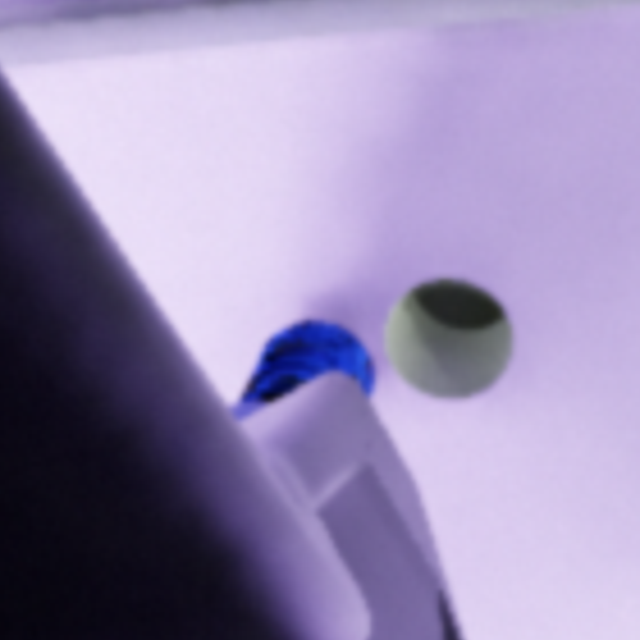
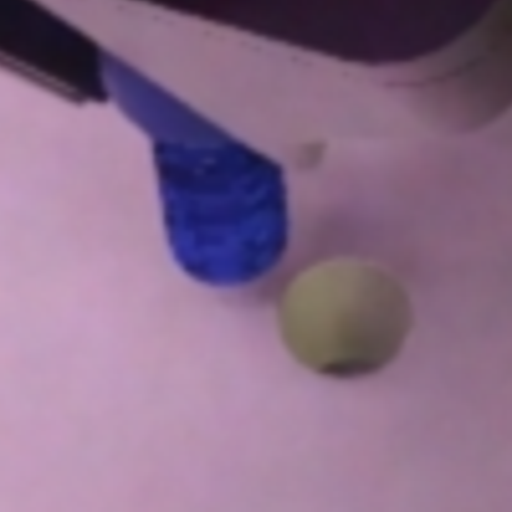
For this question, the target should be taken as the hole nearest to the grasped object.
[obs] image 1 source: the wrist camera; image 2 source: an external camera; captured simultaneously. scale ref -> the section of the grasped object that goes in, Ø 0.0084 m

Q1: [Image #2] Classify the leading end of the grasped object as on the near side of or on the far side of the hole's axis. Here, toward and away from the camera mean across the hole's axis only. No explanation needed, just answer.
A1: Far side

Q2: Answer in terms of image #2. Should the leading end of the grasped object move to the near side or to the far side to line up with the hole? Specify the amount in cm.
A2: 0.52 cm to the near side

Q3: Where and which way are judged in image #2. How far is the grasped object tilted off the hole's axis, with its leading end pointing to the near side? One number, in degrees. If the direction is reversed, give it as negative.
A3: 0

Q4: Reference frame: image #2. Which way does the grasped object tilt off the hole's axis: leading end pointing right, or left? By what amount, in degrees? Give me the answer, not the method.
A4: 0°

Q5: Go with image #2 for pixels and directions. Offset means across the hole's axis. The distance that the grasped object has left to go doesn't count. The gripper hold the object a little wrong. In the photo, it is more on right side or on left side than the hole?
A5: Left side
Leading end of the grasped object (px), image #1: (317, 372)
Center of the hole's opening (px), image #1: (448, 340)
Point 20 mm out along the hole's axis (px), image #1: (417, 454)
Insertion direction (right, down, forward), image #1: [0.19, -0.38, 0.90]
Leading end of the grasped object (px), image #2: (228, 233)
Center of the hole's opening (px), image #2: (345, 316)
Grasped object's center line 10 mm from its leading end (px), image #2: (217, 152)
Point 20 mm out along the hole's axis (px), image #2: (334, 156)
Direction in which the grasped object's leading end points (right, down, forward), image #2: [0.03, 0.40, 0.91]
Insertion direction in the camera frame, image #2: [0.03, 0.40, 0.91]
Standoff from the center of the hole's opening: 0.37 cm
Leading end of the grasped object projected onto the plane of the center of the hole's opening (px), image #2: (231, 261)
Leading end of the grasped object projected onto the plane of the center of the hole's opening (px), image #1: (325, 353)
